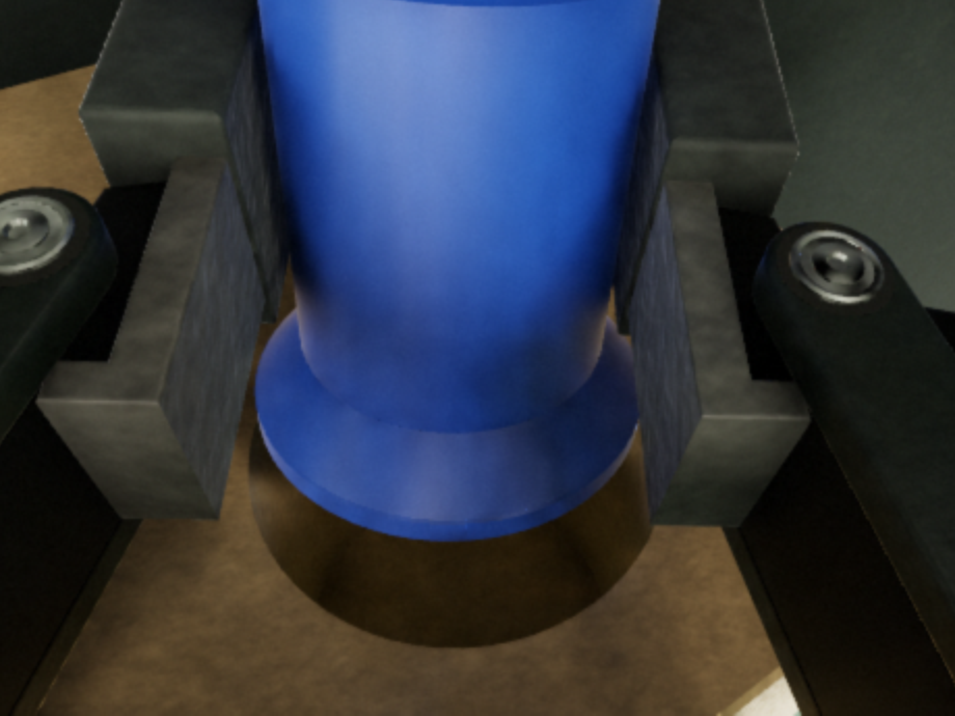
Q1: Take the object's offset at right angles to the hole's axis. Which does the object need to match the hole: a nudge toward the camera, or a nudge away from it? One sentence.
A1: It needs a nudge toward the camera.

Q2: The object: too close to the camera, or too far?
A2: Too far

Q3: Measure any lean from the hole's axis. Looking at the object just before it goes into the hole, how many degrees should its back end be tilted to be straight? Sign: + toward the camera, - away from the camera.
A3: +9°

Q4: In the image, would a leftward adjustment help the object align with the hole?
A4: No

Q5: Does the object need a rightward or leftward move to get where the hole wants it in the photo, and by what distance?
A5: Rightward, 0.7 mm

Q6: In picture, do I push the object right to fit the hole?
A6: Yes
